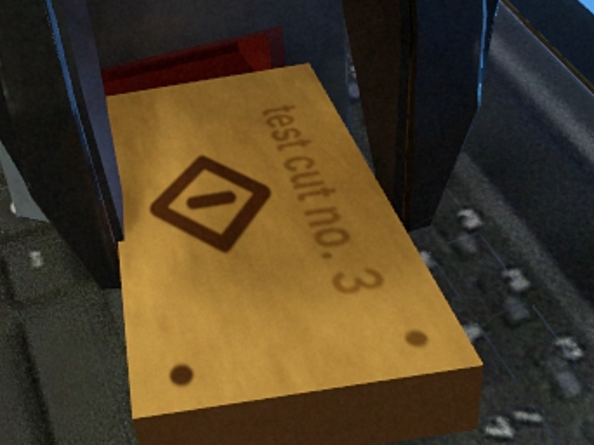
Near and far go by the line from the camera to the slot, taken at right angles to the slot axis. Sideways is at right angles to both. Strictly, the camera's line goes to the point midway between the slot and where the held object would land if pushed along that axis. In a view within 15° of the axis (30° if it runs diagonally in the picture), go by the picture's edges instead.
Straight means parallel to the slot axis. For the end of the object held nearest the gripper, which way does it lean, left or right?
left

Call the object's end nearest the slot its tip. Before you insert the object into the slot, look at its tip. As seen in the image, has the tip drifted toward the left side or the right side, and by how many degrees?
The right side, 7 degrees

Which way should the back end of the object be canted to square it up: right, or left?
It should be canted right.

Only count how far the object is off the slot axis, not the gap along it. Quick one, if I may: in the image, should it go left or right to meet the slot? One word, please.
left

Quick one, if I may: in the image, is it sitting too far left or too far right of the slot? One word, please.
right

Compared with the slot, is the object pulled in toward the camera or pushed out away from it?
Pushed out

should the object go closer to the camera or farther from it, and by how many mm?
closer to the camera, 2.6 mm
